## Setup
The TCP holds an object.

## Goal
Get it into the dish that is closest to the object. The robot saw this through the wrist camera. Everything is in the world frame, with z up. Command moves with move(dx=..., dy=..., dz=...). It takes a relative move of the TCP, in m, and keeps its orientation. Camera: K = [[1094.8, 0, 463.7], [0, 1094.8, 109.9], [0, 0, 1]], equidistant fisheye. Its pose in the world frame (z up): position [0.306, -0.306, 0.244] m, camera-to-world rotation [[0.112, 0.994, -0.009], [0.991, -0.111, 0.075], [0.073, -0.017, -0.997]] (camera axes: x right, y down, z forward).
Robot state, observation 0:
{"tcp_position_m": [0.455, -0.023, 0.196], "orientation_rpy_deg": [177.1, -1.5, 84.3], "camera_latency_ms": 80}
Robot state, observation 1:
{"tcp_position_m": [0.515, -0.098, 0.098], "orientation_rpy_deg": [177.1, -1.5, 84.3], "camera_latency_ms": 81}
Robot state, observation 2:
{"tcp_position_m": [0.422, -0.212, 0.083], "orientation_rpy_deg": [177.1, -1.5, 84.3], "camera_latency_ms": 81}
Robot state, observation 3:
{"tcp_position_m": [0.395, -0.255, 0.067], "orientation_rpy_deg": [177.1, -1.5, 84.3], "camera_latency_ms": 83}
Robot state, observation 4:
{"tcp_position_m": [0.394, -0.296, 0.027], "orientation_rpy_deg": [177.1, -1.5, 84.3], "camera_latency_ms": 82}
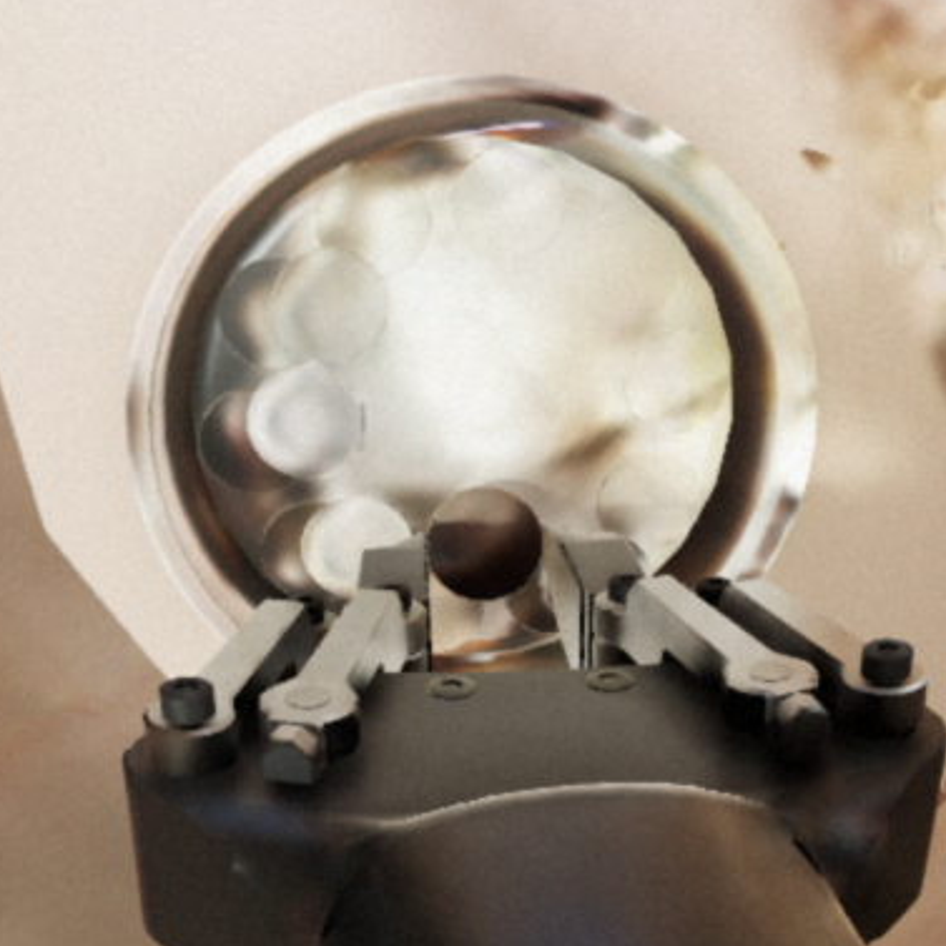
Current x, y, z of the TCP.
[0.394, -0.296, 0.027]

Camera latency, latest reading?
82 ms

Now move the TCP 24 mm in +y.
move(dx=0.000, dy=0.024, dz=0.000)
